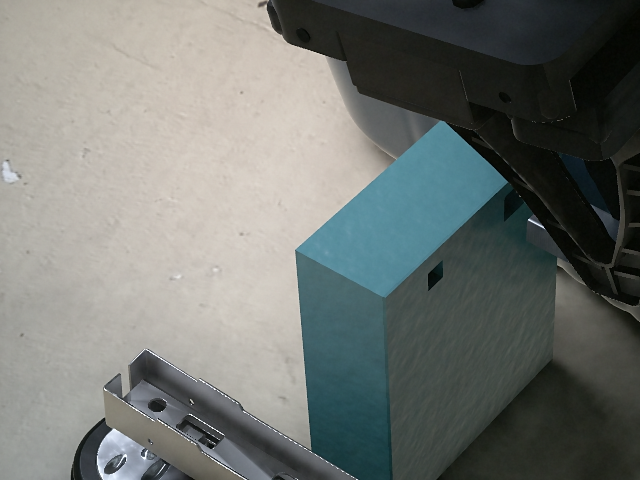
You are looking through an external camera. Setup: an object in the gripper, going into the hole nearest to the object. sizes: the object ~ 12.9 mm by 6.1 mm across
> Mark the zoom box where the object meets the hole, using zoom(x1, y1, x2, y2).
zoom(420, 130, 570, 280)
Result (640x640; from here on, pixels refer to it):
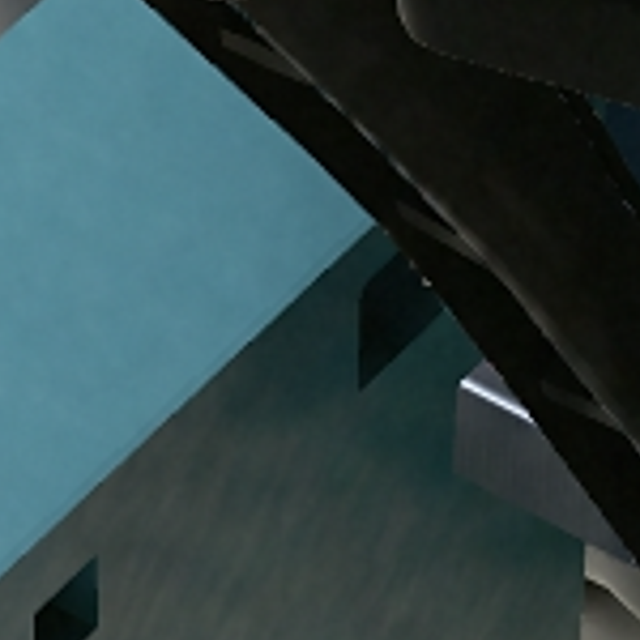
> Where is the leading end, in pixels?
(529, 359)
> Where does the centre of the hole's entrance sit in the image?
(438, 265)
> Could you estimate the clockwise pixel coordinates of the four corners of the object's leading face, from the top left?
(457, 384), (605, 247), (598, 335), (452, 471)
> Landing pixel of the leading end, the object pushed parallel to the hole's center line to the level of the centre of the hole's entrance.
(351, 272)
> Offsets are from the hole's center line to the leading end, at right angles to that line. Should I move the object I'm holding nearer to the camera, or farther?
I should move it farther.
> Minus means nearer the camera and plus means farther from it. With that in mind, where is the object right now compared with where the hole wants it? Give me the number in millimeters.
-9.3 mm
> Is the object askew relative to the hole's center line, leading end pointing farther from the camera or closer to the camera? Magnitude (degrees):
Closer, 0.2 deg
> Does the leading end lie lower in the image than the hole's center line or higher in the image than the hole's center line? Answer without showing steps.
Lower
